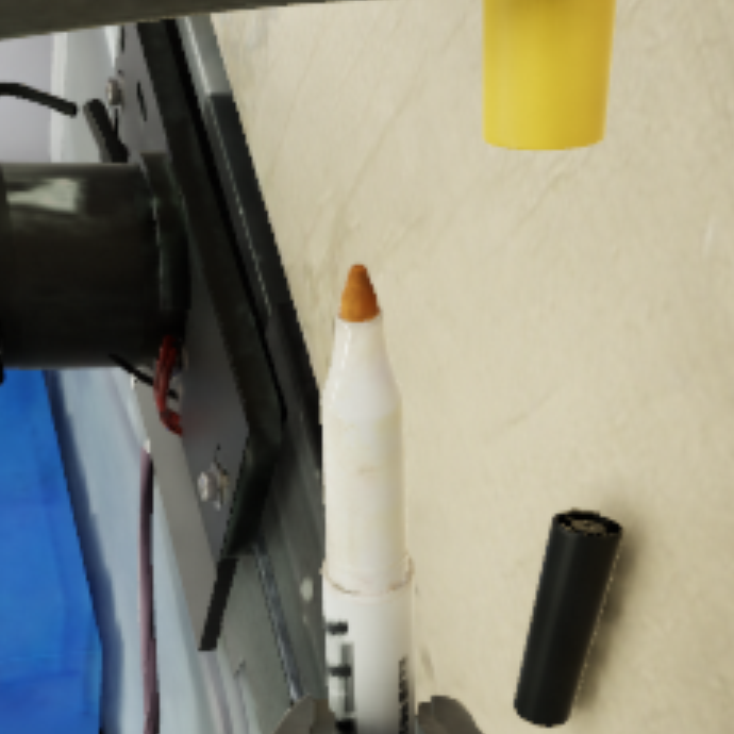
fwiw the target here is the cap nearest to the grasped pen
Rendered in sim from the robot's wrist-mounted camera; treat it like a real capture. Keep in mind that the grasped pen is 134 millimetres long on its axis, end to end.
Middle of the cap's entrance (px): [543, 138]
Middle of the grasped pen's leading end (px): [358, 264]
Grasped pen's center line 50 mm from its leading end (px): [371, 677]
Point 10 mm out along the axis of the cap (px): [538, 252]
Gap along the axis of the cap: 8 mm
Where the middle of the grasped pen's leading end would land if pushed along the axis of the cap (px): [354, 164]
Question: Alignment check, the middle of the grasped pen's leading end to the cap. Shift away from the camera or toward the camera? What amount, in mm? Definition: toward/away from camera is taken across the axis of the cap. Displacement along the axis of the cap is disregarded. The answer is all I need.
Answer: Away, 9 mm
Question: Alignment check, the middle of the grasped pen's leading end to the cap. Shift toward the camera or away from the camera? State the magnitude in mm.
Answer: Away, 9 mm
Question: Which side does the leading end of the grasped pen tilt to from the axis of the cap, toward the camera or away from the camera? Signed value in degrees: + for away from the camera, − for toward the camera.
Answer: -10
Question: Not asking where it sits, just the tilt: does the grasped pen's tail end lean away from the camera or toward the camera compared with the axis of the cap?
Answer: Away
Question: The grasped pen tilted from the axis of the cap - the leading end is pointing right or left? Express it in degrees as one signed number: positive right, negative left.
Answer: 1
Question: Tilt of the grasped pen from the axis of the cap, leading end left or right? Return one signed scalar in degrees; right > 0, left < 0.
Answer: 1
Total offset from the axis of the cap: 19 mm
